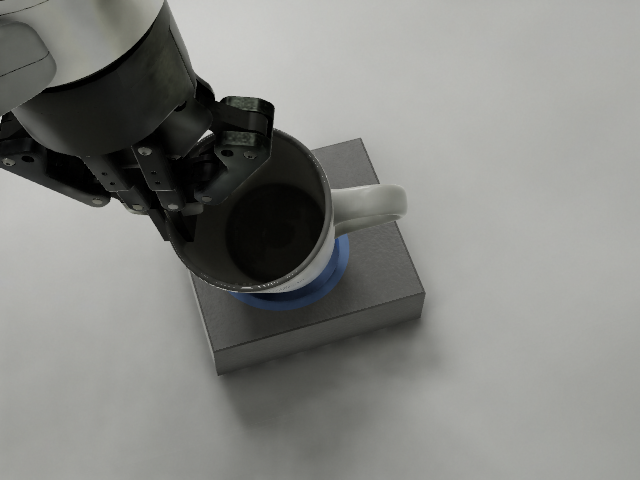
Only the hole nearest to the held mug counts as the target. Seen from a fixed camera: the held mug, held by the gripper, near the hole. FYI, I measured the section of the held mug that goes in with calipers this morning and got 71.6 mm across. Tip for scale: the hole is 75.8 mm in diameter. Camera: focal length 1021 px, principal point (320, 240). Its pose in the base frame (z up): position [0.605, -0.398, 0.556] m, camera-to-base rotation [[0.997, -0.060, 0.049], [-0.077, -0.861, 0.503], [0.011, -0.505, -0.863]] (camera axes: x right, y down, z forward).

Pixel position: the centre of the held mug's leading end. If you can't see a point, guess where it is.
(278, 236)
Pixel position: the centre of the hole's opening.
(279, 248)
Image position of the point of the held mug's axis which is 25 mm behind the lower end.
(273, 231)
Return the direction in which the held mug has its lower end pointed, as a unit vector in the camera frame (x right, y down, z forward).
[0.09, 0.11, 0.99]
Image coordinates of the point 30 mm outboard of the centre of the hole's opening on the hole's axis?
(278, 223)
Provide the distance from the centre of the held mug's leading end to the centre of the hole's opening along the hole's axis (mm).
15 mm
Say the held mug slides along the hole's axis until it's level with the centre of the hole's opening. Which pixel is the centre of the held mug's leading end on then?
(279, 248)
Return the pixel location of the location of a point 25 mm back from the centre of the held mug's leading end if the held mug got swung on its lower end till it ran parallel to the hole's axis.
(277, 214)
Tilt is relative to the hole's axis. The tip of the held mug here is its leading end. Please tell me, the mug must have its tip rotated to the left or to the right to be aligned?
To the left.
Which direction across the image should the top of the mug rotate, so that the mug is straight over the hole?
Right
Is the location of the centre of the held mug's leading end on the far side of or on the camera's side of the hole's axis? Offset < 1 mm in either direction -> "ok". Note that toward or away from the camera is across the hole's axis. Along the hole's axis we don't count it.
ok
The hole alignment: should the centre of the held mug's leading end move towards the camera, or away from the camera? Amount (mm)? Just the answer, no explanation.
0 mm
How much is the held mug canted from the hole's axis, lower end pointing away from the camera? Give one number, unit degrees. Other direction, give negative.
24
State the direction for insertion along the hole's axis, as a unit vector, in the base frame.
[0.00, 0.00, -1.00]
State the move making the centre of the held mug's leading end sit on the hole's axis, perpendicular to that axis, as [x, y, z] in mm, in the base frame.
[0.0, 0.0, 0.0]
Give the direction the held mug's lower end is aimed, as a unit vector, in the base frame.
[0.13, 0.40, -0.91]
